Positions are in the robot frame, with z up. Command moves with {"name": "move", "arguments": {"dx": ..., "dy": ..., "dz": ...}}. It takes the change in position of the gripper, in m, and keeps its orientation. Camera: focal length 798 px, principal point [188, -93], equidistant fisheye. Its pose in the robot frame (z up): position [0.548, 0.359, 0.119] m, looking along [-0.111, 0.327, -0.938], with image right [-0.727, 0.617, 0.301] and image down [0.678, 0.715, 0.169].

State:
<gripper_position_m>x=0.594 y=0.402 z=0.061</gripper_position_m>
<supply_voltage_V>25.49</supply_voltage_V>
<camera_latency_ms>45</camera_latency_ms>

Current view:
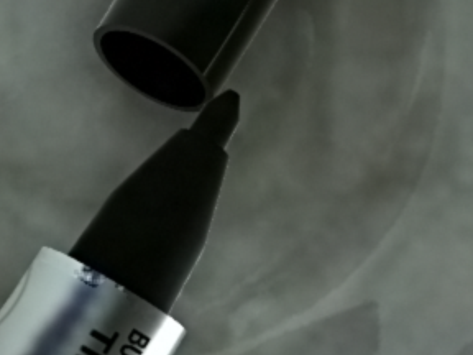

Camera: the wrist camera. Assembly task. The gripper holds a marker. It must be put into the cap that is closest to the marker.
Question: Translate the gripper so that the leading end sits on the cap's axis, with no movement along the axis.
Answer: {"name": "move", "arguments": {"dx": 0.006, "dy": -0.003, "dz": -0.010}}
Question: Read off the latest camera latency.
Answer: 45 ms
